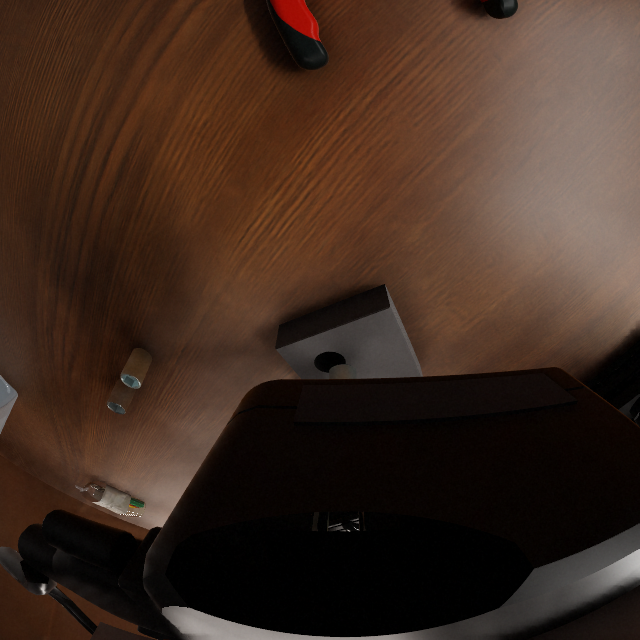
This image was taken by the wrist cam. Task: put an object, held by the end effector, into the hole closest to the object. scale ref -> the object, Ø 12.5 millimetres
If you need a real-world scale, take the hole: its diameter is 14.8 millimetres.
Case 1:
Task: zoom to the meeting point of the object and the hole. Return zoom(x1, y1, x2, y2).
zoom(290, 300, 390, 400)
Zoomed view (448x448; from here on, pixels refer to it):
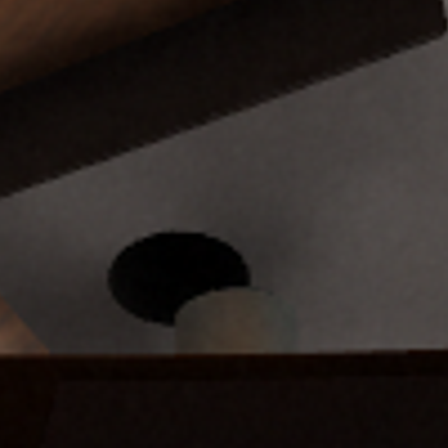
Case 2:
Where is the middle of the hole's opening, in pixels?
[178, 280]
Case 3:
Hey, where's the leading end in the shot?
[236, 315]
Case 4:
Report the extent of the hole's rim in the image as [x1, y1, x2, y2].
[108, 231, 249, 325]
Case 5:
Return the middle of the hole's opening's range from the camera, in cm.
14.9 cm
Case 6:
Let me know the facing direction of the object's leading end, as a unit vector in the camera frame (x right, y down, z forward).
[0.02, -0.78, 0.63]
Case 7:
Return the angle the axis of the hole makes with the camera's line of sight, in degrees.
48
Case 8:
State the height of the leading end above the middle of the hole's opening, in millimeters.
5.0
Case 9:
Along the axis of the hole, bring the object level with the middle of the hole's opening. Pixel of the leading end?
[235, 278]
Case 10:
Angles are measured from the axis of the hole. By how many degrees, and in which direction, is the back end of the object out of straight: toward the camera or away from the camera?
11°, away from the camera
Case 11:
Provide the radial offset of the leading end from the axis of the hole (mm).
5.9
